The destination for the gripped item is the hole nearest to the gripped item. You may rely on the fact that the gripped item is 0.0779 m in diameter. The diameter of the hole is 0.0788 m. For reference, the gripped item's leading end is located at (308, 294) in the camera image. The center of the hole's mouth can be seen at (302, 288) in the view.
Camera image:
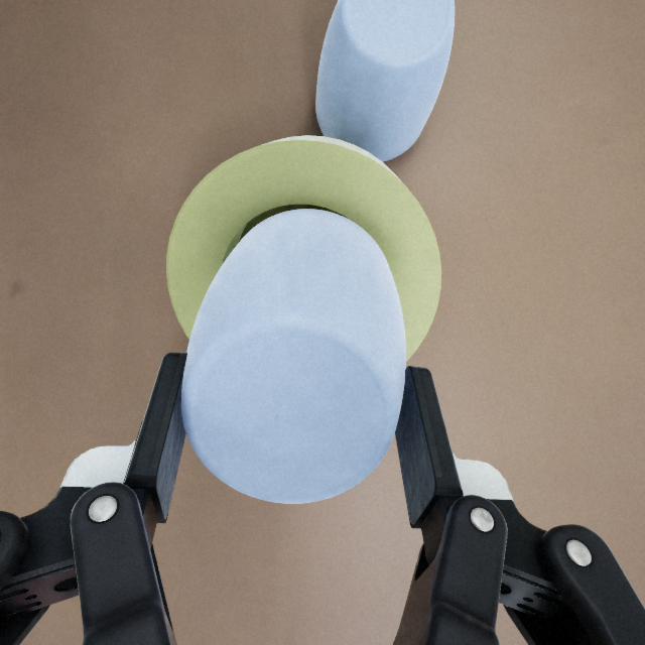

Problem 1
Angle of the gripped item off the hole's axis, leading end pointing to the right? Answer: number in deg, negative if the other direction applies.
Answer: -1
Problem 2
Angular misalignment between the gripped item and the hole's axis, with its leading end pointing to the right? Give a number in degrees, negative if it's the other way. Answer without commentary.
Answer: -1
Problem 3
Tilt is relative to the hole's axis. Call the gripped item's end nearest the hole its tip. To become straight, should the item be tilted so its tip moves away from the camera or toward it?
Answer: It should be tilted so its tip moves toward the camera.
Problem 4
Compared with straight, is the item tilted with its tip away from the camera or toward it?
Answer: It's tilted with its tip away from the camera.
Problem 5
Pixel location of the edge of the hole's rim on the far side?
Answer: (286, 358)
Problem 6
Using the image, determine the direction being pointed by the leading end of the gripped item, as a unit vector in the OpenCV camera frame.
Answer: [0.02, -0.35, 0.94]
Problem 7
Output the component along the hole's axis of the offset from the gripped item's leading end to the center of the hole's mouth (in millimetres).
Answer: 7.0
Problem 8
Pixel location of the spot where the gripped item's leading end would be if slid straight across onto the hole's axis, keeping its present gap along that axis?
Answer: (301, 293)
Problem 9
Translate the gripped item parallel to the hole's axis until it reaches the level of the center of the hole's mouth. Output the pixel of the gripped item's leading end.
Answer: (309, 289)
